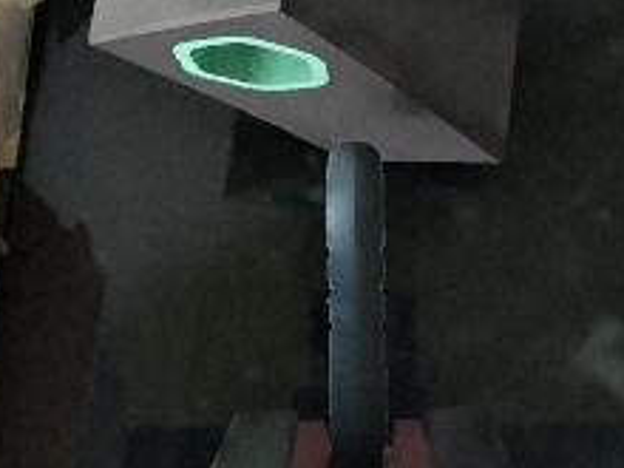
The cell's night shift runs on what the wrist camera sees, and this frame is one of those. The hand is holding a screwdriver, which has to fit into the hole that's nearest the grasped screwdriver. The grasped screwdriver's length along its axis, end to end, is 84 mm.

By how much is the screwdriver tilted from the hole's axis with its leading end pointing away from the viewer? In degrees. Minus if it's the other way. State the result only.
3
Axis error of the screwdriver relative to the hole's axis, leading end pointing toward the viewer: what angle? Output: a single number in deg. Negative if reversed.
-3
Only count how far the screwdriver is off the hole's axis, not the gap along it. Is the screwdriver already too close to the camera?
No
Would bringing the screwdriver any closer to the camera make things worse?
No
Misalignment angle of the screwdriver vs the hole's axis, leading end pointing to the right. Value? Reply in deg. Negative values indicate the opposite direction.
-8
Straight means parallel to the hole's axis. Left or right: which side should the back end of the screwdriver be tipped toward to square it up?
Left
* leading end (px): (354, 145)
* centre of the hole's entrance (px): (251, 65)
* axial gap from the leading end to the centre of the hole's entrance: 5.2 mm
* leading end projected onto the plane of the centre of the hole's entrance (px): (362, 88)
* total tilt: 8 degrees
